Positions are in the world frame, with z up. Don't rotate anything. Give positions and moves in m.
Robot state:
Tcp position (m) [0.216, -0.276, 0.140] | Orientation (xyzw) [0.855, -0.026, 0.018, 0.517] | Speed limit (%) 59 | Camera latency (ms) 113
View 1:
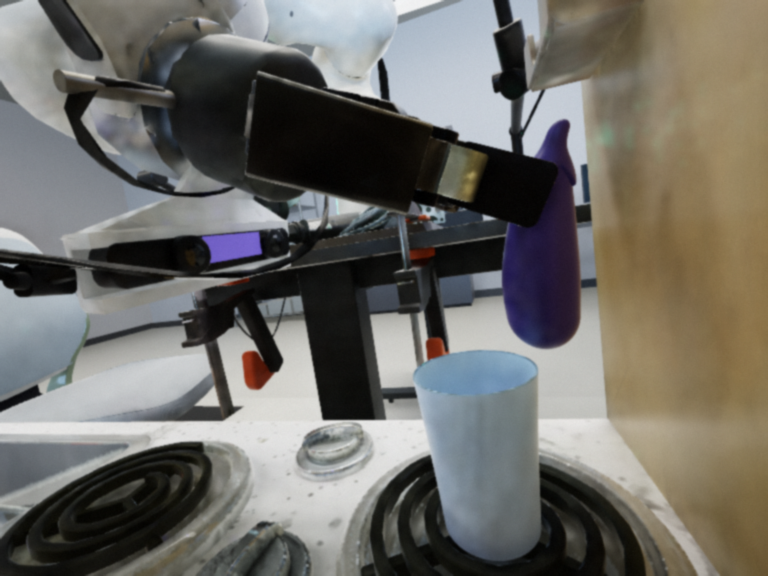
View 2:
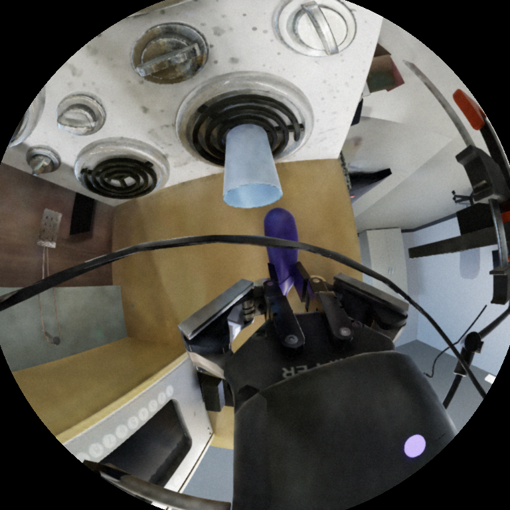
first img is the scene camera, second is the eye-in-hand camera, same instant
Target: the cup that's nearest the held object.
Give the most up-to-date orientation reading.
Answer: [0.855, -0.026, 0.018, 0.517]
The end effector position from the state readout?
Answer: [0.216, -0.276, 0.140]
